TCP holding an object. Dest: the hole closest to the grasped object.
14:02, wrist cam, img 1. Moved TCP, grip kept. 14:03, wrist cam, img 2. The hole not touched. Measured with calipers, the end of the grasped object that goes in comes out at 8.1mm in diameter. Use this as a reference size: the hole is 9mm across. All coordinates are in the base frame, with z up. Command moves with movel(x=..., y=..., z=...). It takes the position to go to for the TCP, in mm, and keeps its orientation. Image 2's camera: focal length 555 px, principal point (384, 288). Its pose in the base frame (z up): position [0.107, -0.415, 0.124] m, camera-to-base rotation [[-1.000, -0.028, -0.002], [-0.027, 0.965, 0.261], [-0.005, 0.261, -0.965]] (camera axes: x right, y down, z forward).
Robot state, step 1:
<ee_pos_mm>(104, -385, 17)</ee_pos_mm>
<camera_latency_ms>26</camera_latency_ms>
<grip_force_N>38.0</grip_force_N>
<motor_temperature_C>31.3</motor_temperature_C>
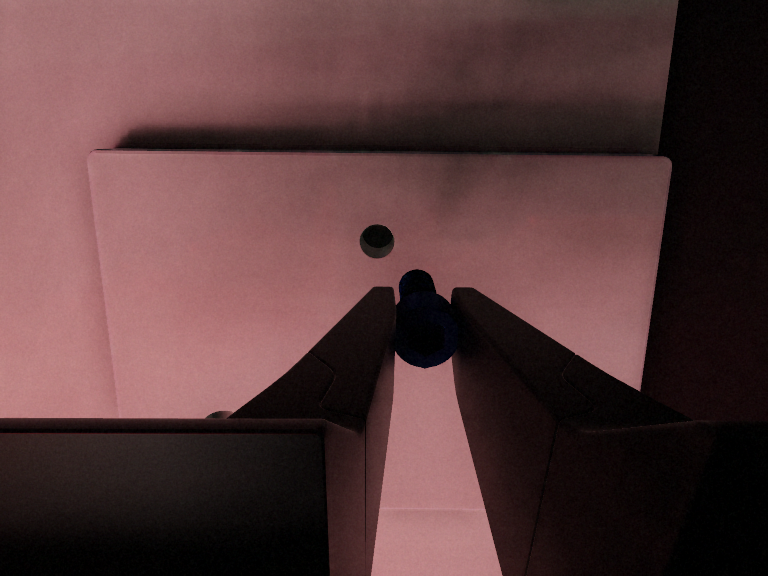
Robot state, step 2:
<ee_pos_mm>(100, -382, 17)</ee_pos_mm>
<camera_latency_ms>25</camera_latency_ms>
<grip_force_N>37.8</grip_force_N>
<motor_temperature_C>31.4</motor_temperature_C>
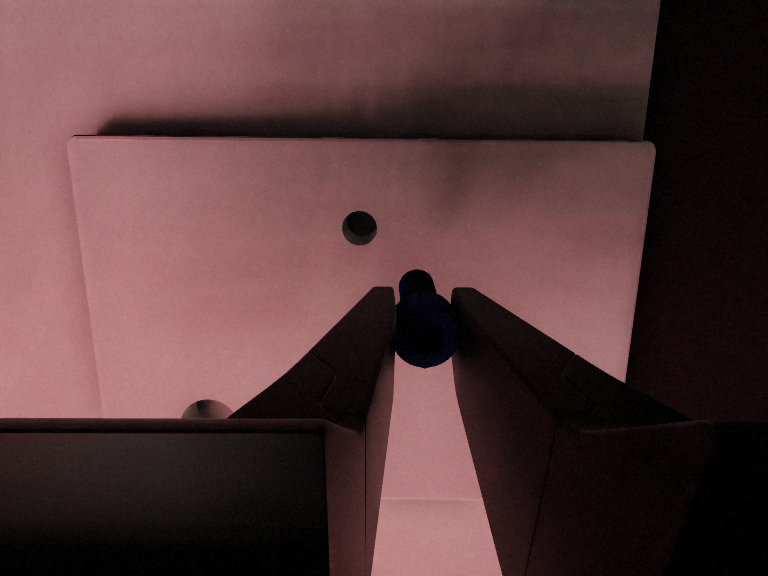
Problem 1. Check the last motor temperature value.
31.4 C
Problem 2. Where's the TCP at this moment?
(100, -382, 17)
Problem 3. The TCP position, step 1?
(104, -385, 17)
